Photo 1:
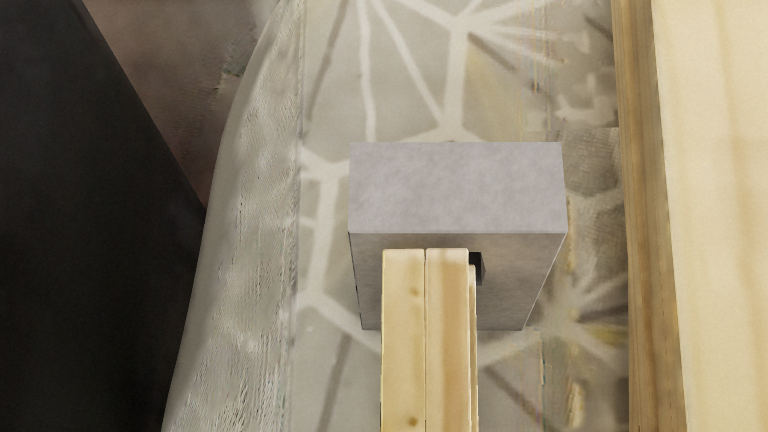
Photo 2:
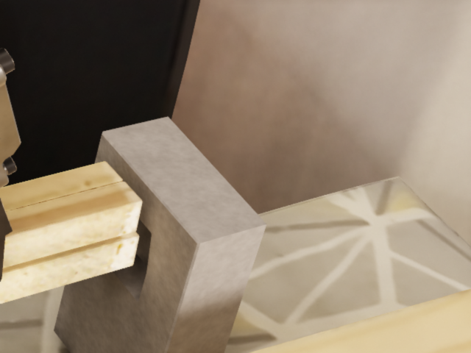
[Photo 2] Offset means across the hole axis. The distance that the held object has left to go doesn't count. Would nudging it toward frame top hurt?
Yes
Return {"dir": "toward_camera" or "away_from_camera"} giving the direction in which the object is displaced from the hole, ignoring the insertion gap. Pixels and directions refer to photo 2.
{"dir": "toward_camera"}
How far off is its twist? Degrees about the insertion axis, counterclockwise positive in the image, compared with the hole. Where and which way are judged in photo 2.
+2.8
